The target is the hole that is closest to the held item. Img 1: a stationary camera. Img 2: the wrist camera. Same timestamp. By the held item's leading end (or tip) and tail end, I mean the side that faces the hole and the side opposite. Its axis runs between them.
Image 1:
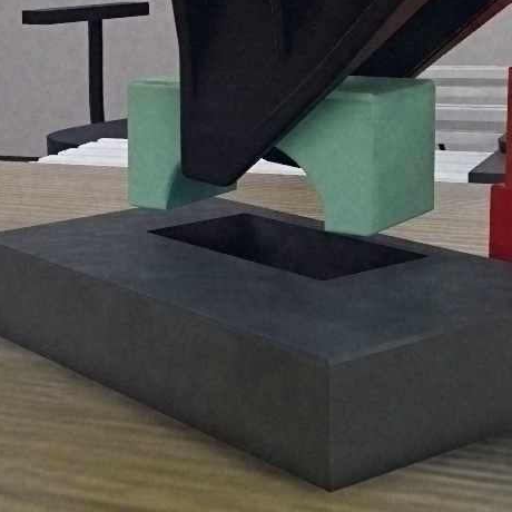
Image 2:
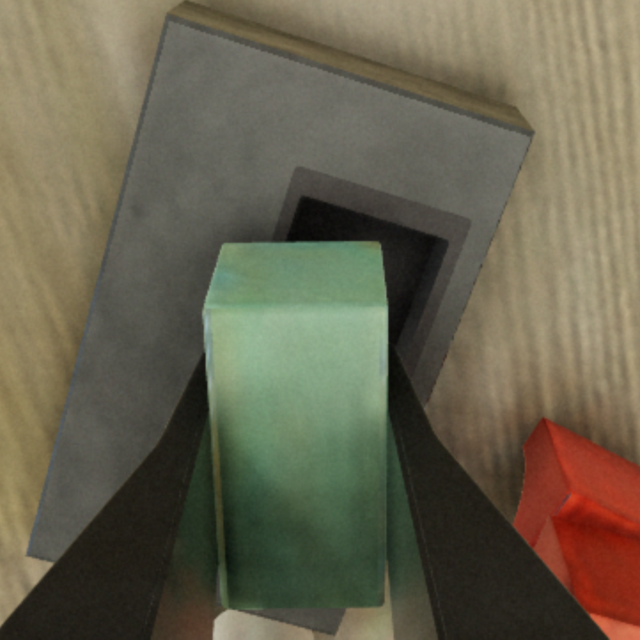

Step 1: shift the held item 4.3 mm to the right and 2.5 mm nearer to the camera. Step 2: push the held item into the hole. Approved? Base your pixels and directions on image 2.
No. Turn the held item 18.4 degrees clockwise, as seen from its tail end. Then make that move, and push it straight in.
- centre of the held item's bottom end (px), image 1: (276, 208)
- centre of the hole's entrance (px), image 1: (279, 243)
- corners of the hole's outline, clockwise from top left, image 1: (144, 231), (245, 212), (431, 256), (322, 281)
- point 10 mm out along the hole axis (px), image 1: (278, 199)
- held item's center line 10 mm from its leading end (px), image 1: (276, 163)
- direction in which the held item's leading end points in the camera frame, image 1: [0.03, 0.98, 0.19]
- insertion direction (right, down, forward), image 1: [0.04, 0.98, 0.19]
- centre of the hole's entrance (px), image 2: (328, 353)
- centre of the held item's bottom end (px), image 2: (305, 384)
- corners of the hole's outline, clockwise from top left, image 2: (300, 194), (450, 240), (353, 495), (216, 457)
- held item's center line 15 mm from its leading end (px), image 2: (302, 425)
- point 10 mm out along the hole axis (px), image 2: (327, 376)
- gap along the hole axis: 9.0 mm
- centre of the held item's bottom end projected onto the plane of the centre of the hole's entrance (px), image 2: (306, 362)
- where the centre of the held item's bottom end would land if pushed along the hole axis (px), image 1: (277, 248)
